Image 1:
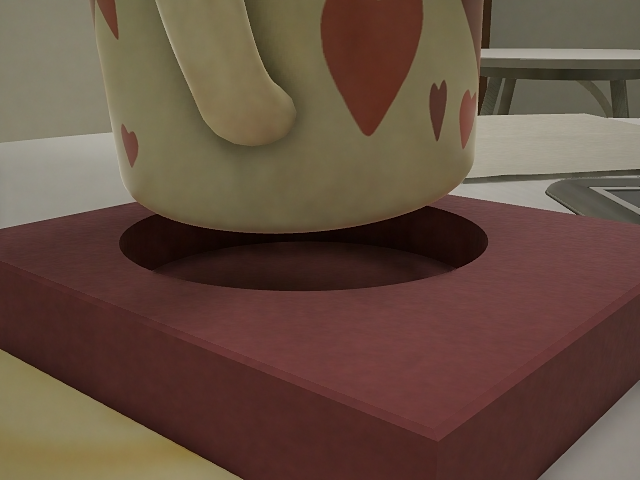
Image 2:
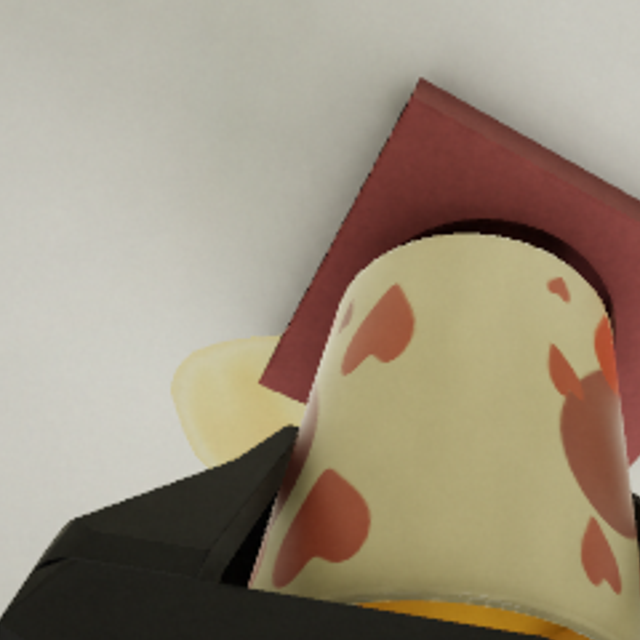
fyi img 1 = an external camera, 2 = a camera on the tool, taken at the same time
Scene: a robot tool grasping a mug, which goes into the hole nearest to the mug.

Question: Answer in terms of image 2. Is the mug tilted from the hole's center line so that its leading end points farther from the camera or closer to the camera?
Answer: Closer
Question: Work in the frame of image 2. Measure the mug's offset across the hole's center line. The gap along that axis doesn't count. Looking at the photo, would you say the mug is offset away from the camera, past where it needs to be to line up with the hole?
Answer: No
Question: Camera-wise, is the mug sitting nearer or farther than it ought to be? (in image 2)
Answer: nearer
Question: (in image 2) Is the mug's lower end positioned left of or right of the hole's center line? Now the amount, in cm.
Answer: 0.4 cm left
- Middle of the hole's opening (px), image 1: (304, 231)
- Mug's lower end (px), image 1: (298, 166)
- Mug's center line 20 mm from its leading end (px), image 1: (293, 81)
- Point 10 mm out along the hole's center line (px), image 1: (304, 187)
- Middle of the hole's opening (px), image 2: (486, 334)
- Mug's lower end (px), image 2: (474, 336)
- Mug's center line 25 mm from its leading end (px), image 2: (468, 402)
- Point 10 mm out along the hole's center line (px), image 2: (485, 353)
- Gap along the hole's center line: 1.3 cm
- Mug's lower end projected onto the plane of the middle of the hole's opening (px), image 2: (476, 311)
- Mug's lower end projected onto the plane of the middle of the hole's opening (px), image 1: (299, 221)
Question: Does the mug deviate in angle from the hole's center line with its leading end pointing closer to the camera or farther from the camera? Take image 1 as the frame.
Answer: Farther
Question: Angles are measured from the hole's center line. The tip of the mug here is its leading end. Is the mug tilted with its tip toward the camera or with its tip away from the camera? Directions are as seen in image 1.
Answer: It's tilted 10° with its tip away from the camera.
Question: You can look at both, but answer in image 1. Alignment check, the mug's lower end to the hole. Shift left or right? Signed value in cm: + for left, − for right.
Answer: -0.1
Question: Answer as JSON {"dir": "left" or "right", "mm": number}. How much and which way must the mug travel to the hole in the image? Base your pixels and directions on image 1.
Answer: {"dir": "right", "mm": 1}
